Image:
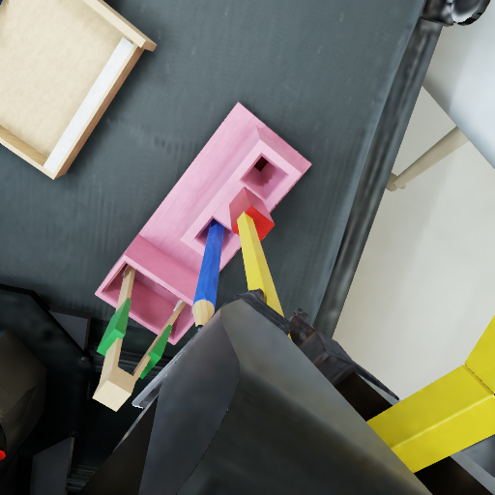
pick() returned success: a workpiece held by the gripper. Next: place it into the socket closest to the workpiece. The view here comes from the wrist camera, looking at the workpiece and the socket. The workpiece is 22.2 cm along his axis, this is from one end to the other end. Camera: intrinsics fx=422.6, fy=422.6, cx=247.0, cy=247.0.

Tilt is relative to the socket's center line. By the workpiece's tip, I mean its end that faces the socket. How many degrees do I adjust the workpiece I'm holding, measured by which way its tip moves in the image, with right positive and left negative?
3°
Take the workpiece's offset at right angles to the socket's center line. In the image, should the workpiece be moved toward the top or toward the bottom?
Top
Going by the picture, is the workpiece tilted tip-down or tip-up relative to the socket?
tip-down
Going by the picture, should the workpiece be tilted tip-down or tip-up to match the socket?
tip-up
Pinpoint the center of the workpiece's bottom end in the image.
(245, 202)
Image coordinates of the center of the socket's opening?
(263, 177)
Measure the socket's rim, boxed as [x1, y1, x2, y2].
[239, 153, 288, 201]
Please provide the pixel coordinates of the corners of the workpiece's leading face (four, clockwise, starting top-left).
(243, 185), (263, 200), (247, 219), (228, 205)
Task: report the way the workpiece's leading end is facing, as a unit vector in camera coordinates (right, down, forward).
[-0.06, -0.29, 0.95]
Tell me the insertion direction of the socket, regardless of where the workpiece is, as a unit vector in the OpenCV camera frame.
[-0.01, -0.37, 0.93]
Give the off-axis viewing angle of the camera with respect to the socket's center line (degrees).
13°
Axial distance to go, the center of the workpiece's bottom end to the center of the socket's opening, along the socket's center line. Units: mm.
Hard to tell from nearly end-on: probably 0 to 19 mm. A side view would settle it.
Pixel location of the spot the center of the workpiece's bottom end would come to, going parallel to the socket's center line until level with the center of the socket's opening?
(245, 197)
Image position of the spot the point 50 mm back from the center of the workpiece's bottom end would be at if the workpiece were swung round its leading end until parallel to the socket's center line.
(246, 229)
